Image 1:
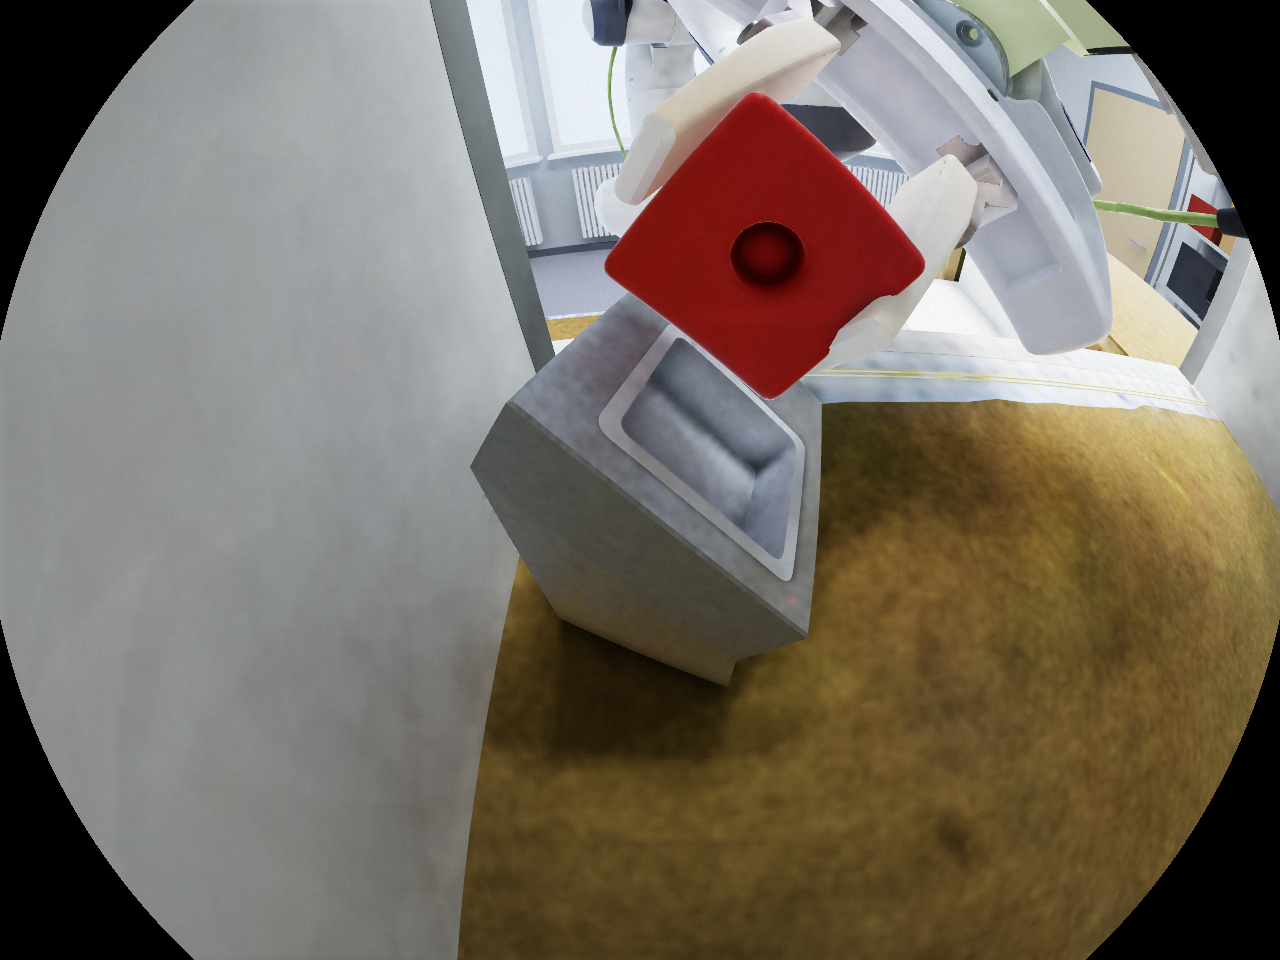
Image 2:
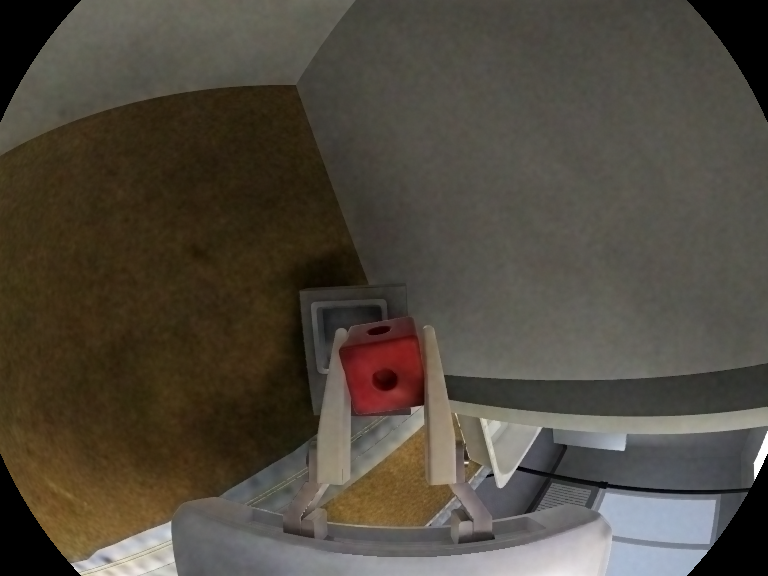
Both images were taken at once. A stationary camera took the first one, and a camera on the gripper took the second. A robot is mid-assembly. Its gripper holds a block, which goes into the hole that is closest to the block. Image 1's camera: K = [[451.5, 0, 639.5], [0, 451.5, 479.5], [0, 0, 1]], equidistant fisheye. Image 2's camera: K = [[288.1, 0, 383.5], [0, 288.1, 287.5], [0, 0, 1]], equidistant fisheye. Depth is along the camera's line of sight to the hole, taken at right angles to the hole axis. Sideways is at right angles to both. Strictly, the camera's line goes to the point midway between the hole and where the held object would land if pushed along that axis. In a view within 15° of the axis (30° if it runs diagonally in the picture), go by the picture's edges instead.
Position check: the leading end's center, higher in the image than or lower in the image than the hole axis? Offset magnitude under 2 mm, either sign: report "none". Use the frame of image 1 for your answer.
higher

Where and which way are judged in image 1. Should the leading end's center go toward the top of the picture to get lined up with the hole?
no

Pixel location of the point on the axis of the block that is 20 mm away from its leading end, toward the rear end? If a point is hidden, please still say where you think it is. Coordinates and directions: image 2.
(385, 365)

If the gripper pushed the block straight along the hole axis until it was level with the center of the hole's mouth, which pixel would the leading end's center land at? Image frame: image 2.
(387, 342)

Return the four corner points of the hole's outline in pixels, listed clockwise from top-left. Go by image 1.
(678, 334), (796, 442), (781, 564), (616, 426)

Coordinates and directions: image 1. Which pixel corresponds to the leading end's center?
(694, 304)

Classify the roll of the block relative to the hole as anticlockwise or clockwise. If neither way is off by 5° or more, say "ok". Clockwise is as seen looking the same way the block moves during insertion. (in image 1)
anticlockwise

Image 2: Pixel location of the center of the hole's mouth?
(350, 338)

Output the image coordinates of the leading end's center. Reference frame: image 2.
(387, 350)

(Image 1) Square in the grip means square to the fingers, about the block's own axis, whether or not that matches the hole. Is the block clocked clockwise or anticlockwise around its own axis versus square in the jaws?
anticlockwise

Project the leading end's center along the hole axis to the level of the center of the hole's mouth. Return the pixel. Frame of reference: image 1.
(648, 354)

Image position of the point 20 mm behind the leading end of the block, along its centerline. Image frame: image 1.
(771, 225)

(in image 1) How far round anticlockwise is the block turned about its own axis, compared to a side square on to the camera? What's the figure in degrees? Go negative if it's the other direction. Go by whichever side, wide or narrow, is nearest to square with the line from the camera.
11

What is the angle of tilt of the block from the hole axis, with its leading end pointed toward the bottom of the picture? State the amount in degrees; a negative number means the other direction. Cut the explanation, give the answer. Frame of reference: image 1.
1

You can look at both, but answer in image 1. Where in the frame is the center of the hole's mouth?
(727, 435)

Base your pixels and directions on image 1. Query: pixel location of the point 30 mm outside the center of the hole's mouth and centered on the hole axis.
(843, 342)

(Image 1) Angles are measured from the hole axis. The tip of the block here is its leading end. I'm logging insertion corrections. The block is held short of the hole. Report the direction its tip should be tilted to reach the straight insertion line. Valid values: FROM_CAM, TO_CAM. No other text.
FROM_CAM

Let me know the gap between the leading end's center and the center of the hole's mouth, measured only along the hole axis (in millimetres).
14.6

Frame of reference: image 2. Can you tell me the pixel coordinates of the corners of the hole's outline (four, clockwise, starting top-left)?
(316, 307), (381, 304), (384, 367), (322, 368)

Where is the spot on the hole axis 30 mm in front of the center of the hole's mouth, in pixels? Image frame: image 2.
(341, 353)

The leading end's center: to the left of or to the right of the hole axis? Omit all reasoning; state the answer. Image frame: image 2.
right

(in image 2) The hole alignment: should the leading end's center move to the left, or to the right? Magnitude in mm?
21.7 mm left
